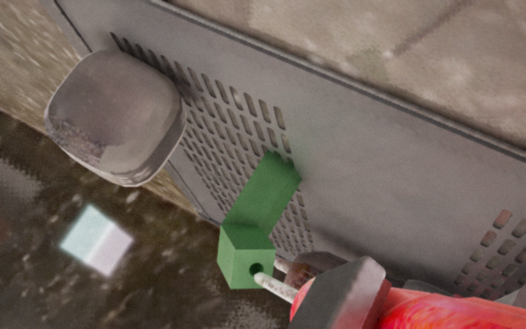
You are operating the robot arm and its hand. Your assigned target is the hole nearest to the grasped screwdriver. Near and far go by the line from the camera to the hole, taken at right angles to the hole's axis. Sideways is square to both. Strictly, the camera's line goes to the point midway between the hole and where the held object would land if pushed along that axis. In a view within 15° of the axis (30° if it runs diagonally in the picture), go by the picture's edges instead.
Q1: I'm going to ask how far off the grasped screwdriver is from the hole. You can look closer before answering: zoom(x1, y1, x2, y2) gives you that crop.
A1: zoom(200, 229, 300, 329)
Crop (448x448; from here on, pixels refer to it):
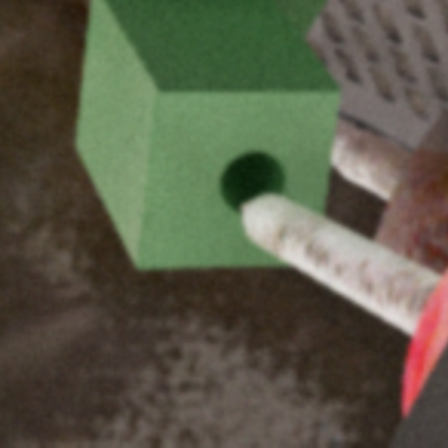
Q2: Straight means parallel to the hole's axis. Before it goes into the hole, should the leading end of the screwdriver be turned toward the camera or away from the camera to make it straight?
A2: toward
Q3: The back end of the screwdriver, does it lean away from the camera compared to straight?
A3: No
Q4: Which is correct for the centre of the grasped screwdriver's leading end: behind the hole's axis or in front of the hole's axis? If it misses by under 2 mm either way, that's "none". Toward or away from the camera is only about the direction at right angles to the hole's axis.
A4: none
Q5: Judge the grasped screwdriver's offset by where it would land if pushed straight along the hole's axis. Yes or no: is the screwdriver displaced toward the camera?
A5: No
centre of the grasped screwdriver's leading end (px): (247, 208)
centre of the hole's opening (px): (252, 183)
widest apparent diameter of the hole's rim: 68 px
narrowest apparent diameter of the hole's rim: 59 px
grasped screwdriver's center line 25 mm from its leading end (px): (313, 245)
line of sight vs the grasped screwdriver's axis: 14.7°
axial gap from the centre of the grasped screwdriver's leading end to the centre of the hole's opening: 2 mm
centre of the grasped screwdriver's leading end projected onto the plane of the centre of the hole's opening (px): (242, 199)
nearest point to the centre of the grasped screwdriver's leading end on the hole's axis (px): (258, 192)
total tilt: 19.0°
